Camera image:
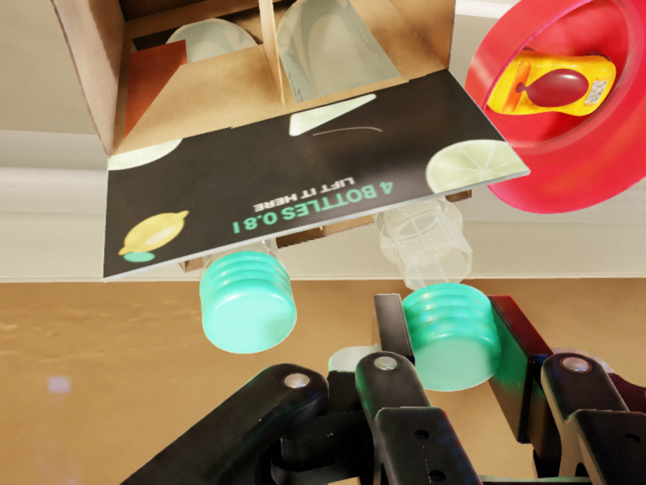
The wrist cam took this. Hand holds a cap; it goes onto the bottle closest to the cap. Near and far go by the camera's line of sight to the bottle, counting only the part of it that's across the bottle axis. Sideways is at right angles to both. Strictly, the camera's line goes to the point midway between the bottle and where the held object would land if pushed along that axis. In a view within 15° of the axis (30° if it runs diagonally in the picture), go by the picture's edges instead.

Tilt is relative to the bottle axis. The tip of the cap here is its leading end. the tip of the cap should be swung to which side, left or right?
left
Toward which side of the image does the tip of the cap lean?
Right
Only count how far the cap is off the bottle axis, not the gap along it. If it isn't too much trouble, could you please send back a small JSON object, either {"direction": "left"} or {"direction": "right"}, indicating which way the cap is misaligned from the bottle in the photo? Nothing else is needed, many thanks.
{"direction": "left"}
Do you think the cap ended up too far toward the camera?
No
